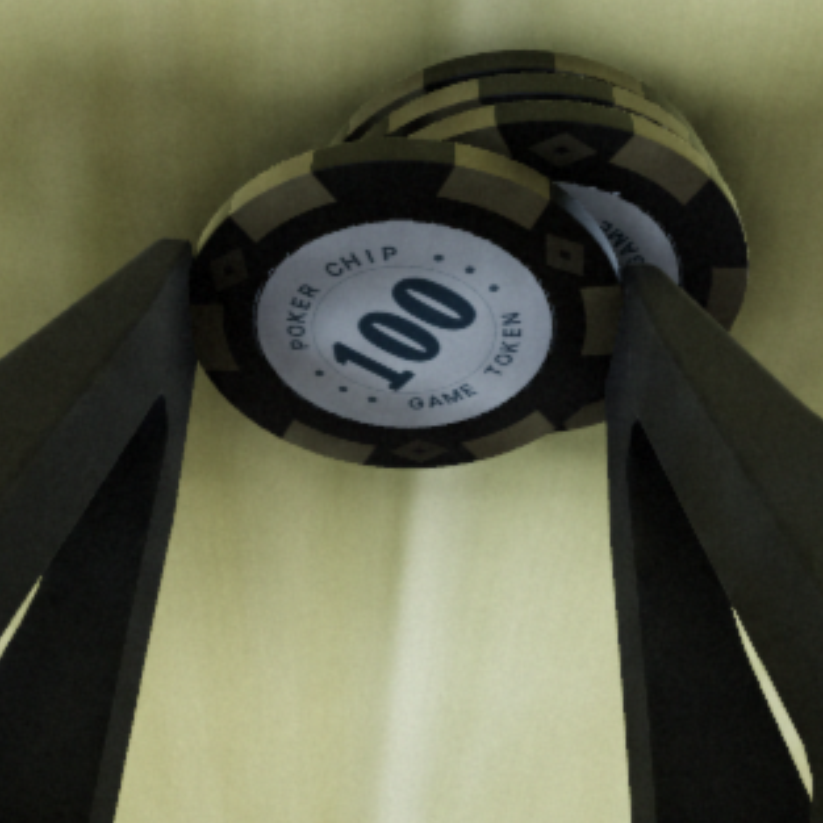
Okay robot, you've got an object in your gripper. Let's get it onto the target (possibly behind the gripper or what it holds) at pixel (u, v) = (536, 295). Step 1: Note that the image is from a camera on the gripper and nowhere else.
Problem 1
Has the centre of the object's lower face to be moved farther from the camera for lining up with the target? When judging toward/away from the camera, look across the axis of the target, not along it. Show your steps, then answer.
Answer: Leading end at [404, 309], target at [536, 295]
Gap along the axis ≈ 0.7 mm
Pushed straight on, it lands at [405, 304]
Its miss has a component of 5.3 px farther from the camera
Scale that way ≈ 7.75 px/mm
Offset = 5.3 / 7.75 = 0.7 mm
=> no
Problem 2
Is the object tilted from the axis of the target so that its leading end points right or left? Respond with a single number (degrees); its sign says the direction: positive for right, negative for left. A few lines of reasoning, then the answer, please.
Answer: Leading end at [404, 309]
10 mm back along its center line: [401, 386]
If it were straight, that would be at [401, 385]
The difference has a component of 0.0 px left
At about 11.58 px/mm, that's 0.0 / 11.58 = 0.0 mm
Its rear end leans asin(0.0 / 10) = 0° that way
=> 0
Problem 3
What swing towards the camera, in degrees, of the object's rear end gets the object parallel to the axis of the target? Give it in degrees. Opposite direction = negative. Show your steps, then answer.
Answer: If it were straight, the object would be seen about 43° from end-on
It's seen about 44° from end-on
Its rear end leans 44 - 43 = 1° farther from the camera, so its leading end points closer to the camera
=> 1
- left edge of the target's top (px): [318, 299]
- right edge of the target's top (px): [750, 283]
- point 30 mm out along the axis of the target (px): [556, 555]
